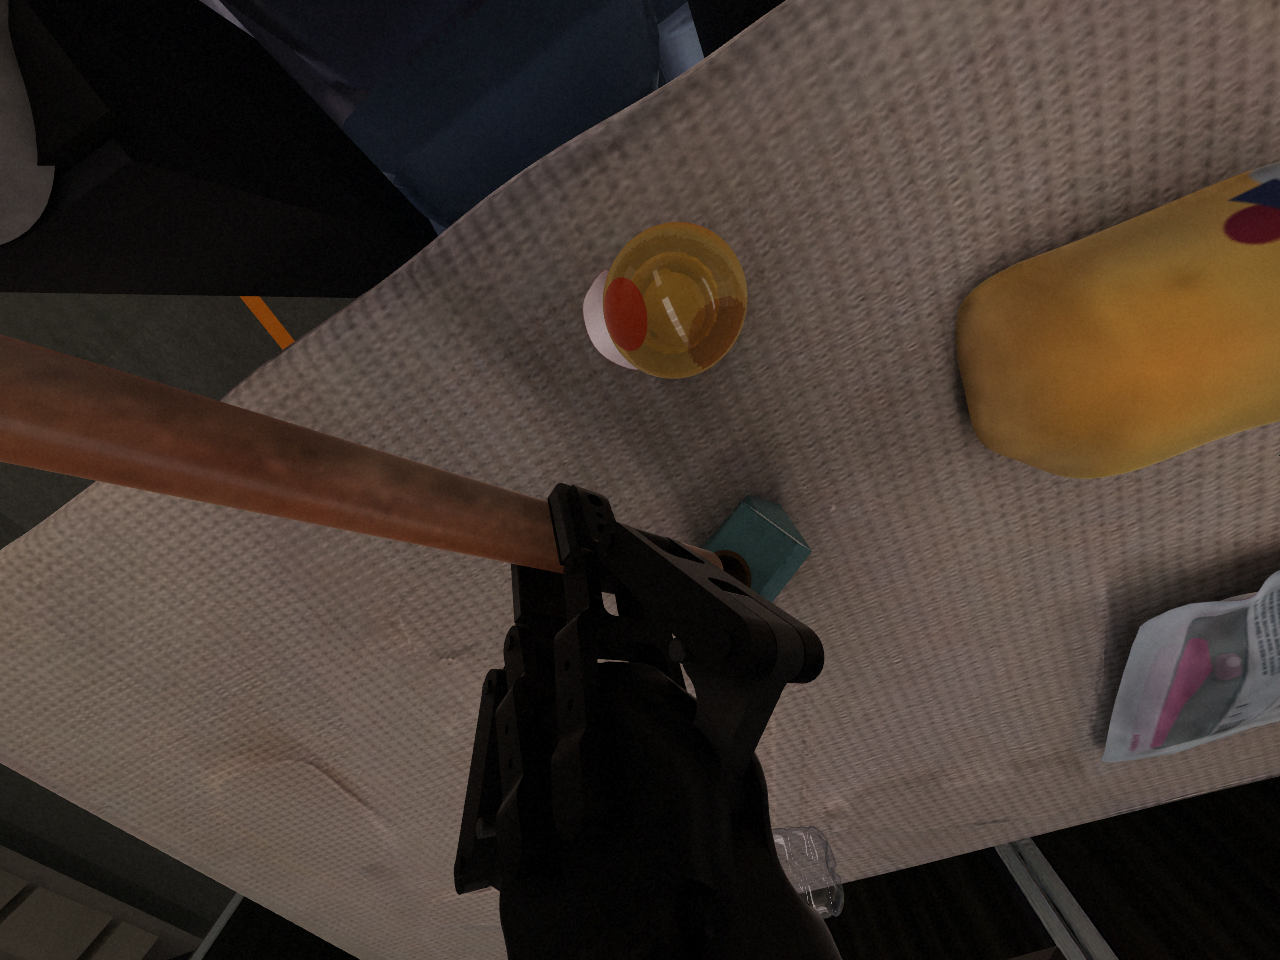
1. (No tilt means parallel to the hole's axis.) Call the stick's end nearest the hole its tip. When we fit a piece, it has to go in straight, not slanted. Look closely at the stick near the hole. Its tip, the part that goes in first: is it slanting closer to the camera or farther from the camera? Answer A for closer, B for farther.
A

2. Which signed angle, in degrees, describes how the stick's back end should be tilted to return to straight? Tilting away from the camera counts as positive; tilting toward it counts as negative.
-12°

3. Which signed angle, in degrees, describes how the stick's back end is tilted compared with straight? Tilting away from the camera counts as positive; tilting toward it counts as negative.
+12°

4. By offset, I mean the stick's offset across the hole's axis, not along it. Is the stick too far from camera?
Yes

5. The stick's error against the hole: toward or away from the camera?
Away
